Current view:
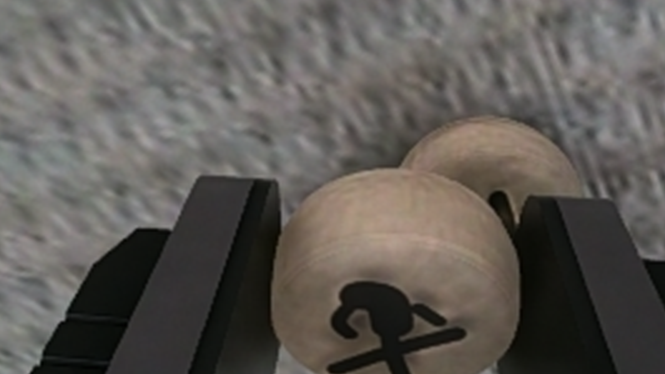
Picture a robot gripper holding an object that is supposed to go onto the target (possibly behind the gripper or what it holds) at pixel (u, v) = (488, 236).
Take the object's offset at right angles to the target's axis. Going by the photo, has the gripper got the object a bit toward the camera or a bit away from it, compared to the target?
A bit toward the camera, 7.4 mm.
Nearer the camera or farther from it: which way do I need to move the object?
Farther from it.
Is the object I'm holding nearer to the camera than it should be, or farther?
It's nearer than it should be.
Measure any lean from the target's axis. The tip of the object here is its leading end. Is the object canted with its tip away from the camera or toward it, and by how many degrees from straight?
Tip toward the camera, 10°
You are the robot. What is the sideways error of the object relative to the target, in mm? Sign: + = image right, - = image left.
-10.8 mm
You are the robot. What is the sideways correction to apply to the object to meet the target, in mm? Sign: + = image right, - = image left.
+10.8 mm
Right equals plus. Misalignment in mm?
-10.8 mm
